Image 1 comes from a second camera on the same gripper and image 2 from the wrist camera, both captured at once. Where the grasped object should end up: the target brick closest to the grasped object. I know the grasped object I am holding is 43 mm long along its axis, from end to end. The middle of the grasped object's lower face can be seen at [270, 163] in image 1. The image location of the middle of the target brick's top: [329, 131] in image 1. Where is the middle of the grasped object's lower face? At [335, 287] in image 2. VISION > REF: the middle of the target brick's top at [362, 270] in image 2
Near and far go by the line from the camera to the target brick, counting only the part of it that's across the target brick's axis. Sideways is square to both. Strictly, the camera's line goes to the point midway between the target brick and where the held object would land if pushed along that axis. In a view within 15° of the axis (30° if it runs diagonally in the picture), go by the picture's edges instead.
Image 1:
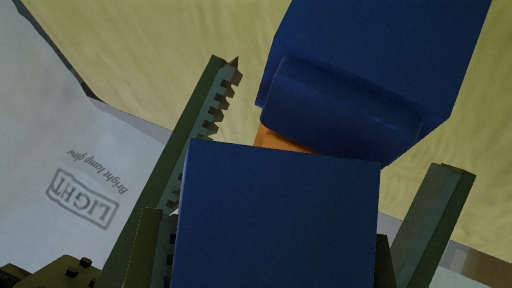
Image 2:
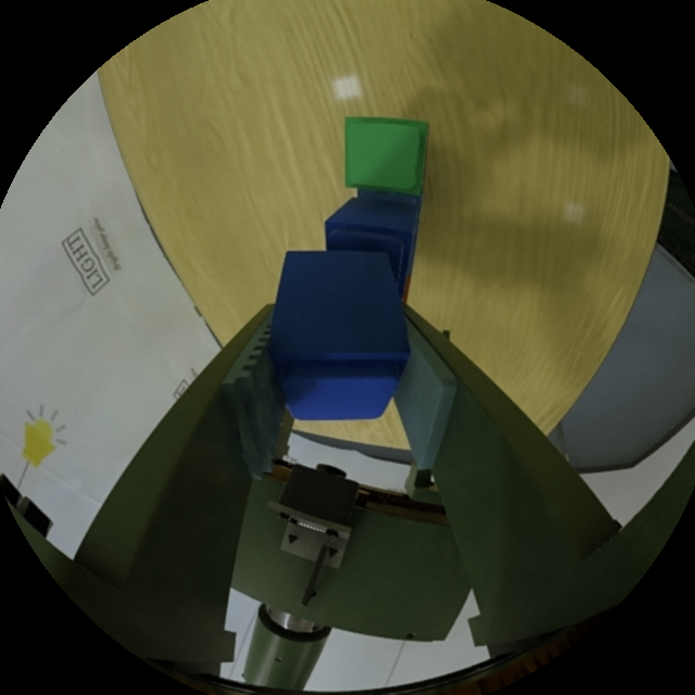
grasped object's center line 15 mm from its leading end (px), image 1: [262, 243]
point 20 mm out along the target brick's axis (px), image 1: [287, 227]
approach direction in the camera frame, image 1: [0.41, -0.86, 0.31]
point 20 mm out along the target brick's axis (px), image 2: [347, 301]
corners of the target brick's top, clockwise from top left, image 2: [326, 232], [403, 242], [394, 305], [329, 293]
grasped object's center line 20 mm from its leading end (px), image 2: [336, 331]
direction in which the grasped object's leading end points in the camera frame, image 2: [-0.05, -0.82, 0.58]
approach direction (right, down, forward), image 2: [0.28, -0.71, 0.64]
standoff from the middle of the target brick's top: 9.5 mm
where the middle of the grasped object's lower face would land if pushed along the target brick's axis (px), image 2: [343, 274]
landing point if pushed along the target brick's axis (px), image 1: [290, 120]

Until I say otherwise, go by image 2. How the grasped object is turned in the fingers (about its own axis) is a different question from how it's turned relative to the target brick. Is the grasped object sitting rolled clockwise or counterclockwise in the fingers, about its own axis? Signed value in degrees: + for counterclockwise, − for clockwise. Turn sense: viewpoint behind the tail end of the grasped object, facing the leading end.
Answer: -1

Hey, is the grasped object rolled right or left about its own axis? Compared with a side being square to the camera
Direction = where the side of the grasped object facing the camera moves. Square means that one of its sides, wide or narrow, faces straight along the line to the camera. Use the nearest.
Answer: right

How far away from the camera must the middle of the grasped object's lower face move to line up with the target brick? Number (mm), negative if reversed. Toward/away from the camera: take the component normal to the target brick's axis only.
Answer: -5.9

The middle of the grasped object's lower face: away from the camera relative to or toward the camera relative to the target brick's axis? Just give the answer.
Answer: away

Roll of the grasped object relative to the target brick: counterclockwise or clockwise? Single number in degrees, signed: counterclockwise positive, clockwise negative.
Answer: -4

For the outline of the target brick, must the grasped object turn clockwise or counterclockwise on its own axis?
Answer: counterclockwise

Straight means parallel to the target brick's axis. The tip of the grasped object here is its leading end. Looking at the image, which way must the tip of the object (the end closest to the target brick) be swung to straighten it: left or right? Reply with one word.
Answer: right

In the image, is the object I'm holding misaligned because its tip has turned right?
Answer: No

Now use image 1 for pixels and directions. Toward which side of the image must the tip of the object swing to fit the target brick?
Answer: Right

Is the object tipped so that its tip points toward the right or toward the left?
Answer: Its tip points toward the left.
